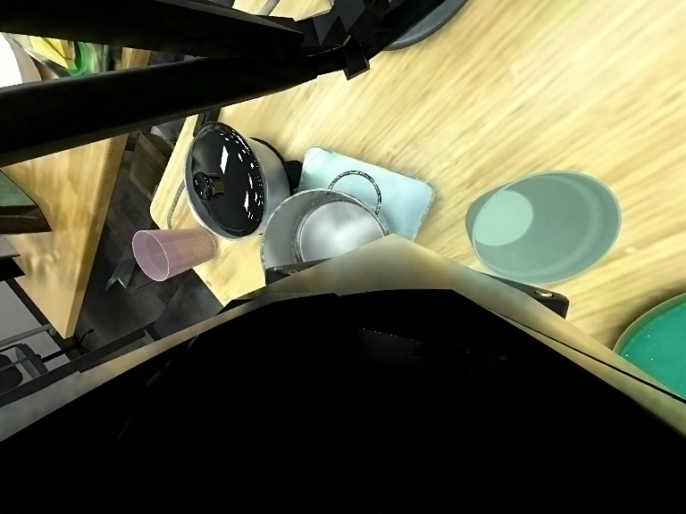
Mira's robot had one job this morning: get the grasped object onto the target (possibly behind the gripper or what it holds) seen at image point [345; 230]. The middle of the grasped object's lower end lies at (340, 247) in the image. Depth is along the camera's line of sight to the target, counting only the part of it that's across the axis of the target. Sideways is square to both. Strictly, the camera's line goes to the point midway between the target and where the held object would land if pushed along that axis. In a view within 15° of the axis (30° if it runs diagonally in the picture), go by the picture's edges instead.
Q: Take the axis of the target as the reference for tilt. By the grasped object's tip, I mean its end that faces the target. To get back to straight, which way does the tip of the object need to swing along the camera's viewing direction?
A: Toward the camera
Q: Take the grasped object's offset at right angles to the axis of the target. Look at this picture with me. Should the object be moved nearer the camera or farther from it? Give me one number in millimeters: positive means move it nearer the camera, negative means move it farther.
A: +6.8 mm
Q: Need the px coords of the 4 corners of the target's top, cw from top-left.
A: (306, 142), (439, 185), (380, 309), (282, 261)
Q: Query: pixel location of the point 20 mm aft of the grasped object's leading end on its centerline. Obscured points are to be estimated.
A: (335, 252)
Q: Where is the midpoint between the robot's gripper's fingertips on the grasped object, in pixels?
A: (392, 263)
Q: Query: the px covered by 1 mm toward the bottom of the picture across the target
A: 0.9
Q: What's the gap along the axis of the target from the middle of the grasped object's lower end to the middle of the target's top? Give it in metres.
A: Can't tell exactly from this far: about 0.0140 to 0.0390 m. A closer look would help.
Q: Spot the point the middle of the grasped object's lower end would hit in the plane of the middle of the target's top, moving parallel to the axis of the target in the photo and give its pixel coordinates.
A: (346, 243)
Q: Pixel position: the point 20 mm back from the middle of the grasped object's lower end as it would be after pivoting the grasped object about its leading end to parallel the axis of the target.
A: (333, 252)
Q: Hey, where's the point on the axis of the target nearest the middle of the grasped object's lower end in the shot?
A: (339, 234)
